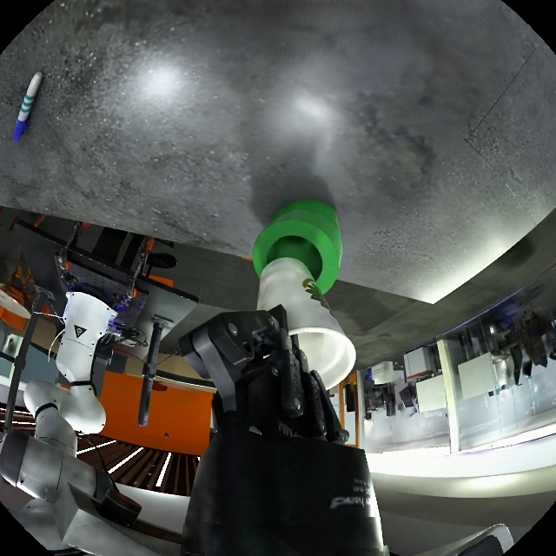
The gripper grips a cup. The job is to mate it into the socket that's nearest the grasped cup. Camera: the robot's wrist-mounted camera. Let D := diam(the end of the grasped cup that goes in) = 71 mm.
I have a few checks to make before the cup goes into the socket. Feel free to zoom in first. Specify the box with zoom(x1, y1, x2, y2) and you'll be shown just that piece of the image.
zoom(180, 200, 370, 390)
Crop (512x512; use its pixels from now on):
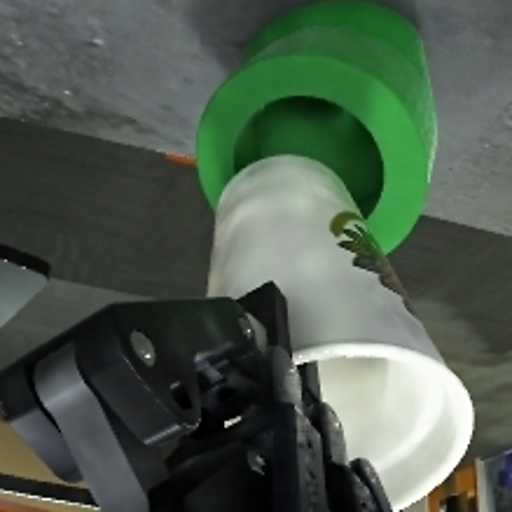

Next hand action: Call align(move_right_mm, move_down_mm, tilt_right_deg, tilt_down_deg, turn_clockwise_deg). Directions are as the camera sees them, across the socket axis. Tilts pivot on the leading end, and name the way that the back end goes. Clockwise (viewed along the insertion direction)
align(7.9, -19.1, -22, -2, 0)
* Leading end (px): (283, 214)
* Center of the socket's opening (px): (306, 170)
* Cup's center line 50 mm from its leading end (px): (296, 274)
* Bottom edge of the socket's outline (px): (304, 237)
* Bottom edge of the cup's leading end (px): (282, 268)
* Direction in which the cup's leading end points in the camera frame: [-0.08, -0.50, 0.86]
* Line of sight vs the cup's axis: 31°
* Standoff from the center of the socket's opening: 12.1 mm
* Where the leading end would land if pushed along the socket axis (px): (290, 203)
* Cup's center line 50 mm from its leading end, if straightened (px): (250, 268)
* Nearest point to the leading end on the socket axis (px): (300, 180)
